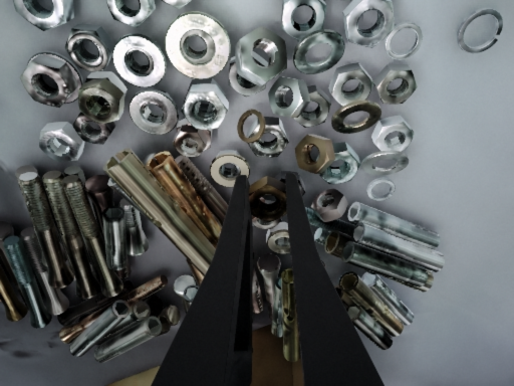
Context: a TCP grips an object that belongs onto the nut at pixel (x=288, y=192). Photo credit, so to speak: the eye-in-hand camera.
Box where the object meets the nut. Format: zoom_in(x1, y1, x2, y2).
zoom_in(220, 110, 370, 260)
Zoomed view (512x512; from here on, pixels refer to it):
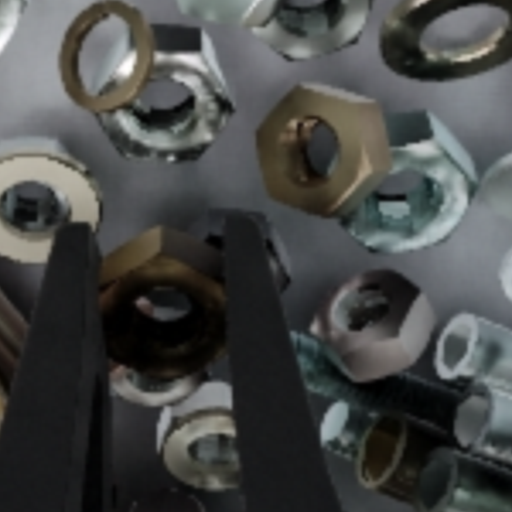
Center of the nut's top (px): (232, 280)
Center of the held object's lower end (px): (165, 287)
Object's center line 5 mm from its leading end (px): (165, 311)
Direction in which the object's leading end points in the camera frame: [0.03, -0.52, 0.85]
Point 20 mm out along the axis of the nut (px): (241, 397)
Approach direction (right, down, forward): [0.02, -0.64, 0.77]
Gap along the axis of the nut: 9 mm
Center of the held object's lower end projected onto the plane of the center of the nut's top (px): (165, 240)
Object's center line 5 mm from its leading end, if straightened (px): (165, 317)

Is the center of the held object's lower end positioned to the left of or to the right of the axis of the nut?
Left

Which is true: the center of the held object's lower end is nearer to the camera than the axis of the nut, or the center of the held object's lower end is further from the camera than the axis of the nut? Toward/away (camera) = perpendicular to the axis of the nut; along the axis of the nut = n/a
Nearer

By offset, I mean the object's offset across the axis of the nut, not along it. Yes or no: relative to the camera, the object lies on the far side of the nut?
No

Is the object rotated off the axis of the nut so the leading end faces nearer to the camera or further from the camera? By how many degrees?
Further, 9°
